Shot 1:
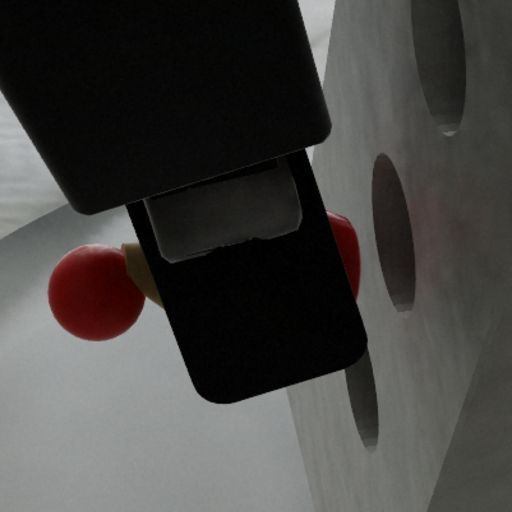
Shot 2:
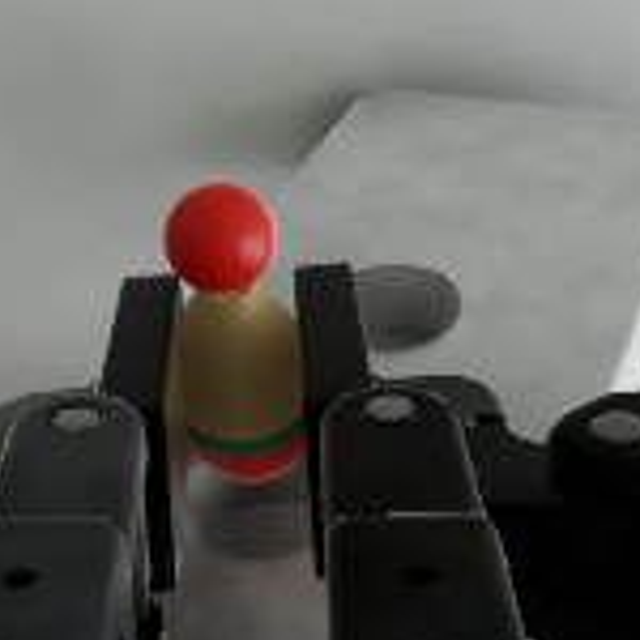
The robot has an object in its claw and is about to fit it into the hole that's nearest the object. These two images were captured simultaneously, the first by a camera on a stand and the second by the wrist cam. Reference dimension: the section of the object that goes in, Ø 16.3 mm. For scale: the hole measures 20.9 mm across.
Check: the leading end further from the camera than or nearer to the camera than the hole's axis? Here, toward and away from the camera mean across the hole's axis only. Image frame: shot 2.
further
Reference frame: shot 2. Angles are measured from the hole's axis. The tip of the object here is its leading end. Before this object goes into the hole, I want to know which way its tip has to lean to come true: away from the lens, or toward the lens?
Toward the lens
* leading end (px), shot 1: [349, 266]
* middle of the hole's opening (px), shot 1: [392, 235]
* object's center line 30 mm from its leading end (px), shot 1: [114, 268]
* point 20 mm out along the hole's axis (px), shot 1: [236, 258]
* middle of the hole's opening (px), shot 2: [262, 497]
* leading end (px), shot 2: [253, 445]
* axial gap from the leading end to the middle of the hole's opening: 5.7 mm
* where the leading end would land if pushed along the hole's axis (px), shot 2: [259, 477]
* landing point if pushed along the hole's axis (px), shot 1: [393, 260]
